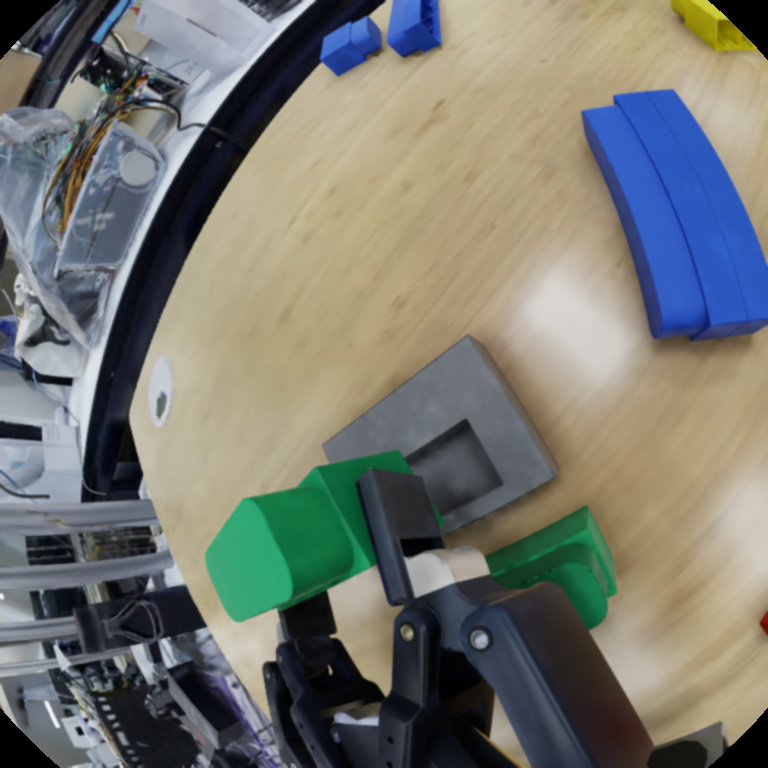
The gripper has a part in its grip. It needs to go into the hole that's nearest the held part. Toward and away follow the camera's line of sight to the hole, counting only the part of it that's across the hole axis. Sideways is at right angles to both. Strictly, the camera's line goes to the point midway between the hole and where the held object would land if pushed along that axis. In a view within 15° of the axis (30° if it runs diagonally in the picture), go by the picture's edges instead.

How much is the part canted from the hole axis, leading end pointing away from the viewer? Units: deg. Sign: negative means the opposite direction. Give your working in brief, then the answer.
If it were straight, the part would be seen about 38° from end-on
It's seen about 46° from end-on
Its tail end leans 46 - 38 = 8° away from the viewer, so its leading end points toward the viewer
=> -8
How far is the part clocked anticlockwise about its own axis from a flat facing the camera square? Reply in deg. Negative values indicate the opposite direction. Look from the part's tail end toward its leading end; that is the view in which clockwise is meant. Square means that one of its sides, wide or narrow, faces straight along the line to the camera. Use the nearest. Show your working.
Across its leading end, its midline runs from (350, 490) to (389, 556)
Square to the camera, that would run from (353, 488) to (385, 558)
So it's rolled about 9° anticlockwise
=> 9
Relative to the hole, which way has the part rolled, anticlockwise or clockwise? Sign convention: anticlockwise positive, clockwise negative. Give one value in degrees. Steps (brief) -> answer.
Across its leading end, its midline runs from (350, 490) to (389, 556)
Matched to the hole, that would run from (352, 488) to (386, 558)
So it's rolled about 6° anticlockwise
=> 6
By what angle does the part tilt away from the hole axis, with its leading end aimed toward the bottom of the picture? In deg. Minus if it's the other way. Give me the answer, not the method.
-1
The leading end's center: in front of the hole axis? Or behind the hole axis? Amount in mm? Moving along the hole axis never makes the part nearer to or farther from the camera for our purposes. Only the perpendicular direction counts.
13.1 mm behind
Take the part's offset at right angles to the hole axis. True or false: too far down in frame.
True
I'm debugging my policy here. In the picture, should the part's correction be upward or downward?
Upward
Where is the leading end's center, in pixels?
(369, 523)
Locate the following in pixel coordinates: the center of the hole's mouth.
(426, 485)
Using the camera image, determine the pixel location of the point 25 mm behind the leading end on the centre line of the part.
(321, 542)
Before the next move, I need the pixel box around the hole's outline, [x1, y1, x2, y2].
[361, 417, 504, 541]
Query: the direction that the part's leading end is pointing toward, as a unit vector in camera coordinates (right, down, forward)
[0.63, 0.01, 0.78]
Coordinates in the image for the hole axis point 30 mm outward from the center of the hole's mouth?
(391, 498)
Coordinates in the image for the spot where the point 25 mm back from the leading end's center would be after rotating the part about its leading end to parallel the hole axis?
(327, 540)
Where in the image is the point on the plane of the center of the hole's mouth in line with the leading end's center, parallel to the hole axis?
(408, 506)
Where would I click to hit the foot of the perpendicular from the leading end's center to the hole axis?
(389, 499)
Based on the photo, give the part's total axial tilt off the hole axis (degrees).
8
